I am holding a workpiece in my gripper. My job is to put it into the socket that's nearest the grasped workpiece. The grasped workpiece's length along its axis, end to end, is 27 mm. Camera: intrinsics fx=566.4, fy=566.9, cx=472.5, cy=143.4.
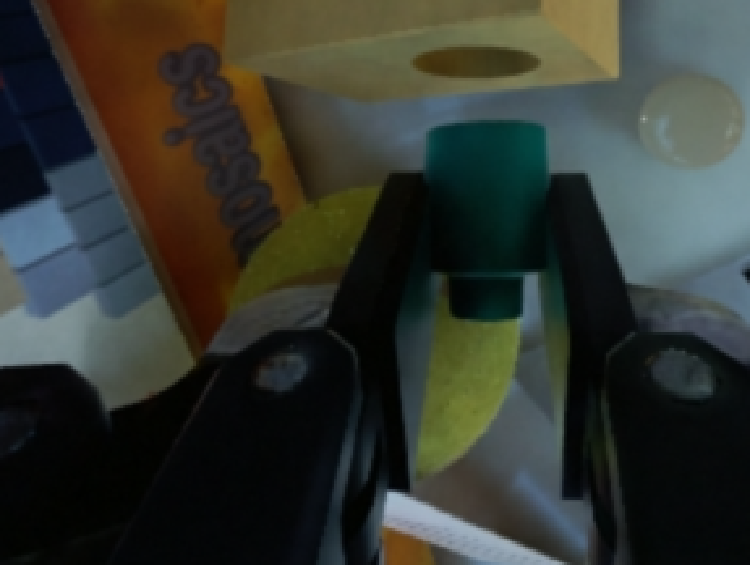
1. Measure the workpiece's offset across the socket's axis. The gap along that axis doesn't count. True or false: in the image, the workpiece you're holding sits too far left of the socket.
False
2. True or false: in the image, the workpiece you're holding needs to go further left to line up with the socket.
True
